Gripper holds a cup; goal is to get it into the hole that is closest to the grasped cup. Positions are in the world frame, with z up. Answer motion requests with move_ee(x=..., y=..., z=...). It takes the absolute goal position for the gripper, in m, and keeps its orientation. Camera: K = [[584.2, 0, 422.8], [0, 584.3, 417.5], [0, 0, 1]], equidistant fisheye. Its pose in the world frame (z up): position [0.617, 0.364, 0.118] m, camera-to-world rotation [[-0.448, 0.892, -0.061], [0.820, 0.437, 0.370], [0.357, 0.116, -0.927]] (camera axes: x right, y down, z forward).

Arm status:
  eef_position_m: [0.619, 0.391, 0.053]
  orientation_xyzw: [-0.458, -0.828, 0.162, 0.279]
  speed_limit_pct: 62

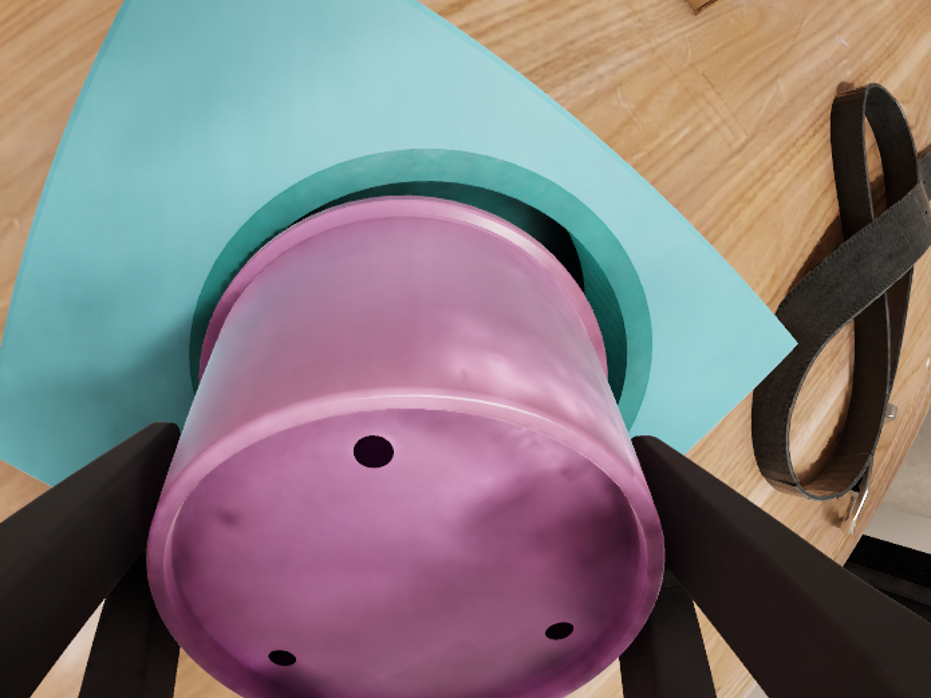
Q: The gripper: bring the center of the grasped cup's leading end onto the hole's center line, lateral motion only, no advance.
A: move_ee(x=0.618, y=0.394, z=0.053)
